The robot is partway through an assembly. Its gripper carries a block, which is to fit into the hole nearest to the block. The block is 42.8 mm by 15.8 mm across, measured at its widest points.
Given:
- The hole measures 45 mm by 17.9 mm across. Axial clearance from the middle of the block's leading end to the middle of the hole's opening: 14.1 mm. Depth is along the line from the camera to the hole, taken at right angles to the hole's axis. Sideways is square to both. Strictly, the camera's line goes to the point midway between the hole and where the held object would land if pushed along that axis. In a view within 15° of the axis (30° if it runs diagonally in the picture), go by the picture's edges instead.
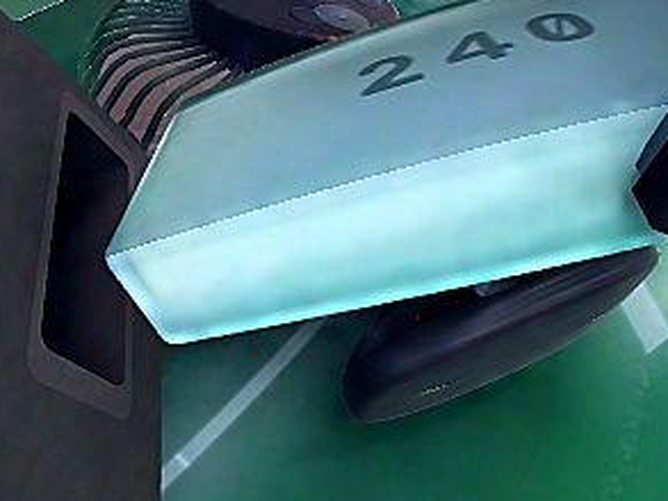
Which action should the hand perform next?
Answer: Tilt the block's tail end 2.9° up in the image and 4.4° farther from the camera, pivoting on its leading end. Twist it 19.4° counterclockwise, as seen from its tail end. Then slide it straight in.
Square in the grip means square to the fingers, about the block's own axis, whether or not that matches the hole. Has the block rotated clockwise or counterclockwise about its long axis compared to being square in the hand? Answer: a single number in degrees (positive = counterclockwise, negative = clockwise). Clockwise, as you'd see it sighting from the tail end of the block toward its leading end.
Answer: -11.0
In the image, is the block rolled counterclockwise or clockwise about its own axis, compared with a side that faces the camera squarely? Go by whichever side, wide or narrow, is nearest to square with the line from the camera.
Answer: Counterclockwise
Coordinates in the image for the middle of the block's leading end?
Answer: [173, 203]
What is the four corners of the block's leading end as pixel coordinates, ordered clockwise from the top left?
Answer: [177, 99], [219, 172], [165, 352], [94, 259]
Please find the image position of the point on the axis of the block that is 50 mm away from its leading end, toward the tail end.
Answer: [525, 98]
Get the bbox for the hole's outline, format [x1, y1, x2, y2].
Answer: [39, 107, 129, 389]
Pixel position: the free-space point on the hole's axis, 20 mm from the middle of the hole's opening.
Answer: [208, 187]
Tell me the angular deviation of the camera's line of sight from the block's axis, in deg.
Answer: 63.8°
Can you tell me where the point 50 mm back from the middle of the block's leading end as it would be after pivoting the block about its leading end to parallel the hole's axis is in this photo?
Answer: [511, 80]
